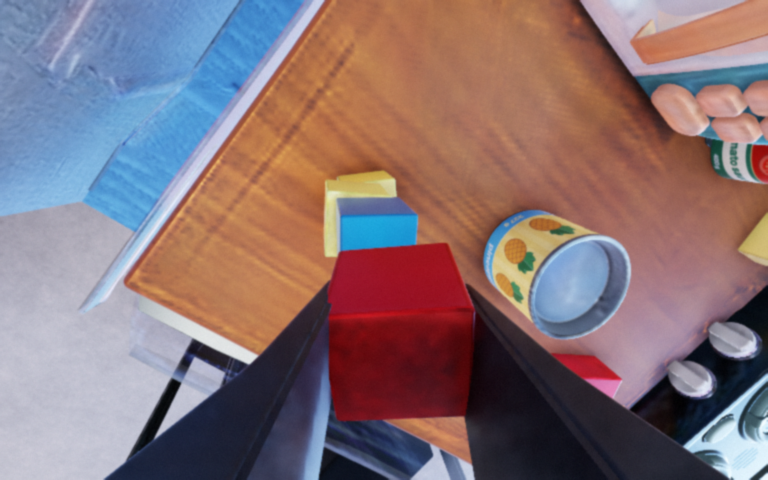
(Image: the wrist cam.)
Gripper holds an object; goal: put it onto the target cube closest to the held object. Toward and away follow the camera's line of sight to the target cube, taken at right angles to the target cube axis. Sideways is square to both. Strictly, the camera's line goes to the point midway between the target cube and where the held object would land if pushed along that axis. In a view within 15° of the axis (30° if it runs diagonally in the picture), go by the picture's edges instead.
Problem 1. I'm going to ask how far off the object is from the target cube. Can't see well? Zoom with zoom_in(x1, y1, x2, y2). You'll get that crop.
zoom_in(280, 150, 550, 420)
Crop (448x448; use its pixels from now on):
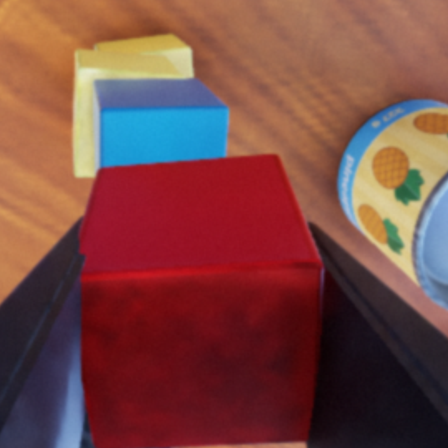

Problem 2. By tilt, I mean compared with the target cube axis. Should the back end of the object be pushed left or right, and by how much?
Right, 12°

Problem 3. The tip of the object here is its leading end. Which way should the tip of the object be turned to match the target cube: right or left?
Left

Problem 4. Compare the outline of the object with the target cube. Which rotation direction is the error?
Counterclockwise

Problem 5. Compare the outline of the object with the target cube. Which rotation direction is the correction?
Clockwise

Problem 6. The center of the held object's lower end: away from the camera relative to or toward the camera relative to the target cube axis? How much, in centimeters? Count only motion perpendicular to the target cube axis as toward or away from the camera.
toward, 0.16 cm

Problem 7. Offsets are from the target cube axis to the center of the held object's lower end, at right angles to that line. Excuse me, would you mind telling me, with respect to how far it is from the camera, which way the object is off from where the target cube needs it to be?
Too near the camera

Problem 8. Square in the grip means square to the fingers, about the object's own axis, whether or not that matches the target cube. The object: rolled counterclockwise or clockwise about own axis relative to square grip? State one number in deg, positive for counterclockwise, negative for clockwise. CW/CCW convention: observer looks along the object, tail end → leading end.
7
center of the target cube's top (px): [164, 169]
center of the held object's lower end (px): [192, 236]
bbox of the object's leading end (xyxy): [94, 151, 282, 308]
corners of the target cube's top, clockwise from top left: [99, 108], [230, 105], [222, 223], [101, 231]
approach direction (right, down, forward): [-0.19, -0.34, 0.92]
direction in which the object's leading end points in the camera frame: [0.00, -0.42, 0.91]
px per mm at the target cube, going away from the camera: 4.0

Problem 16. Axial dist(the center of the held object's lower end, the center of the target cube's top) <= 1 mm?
no
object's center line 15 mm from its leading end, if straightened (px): [215, 285]
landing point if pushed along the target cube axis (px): [159, 164]
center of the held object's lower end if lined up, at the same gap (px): [198, 242]
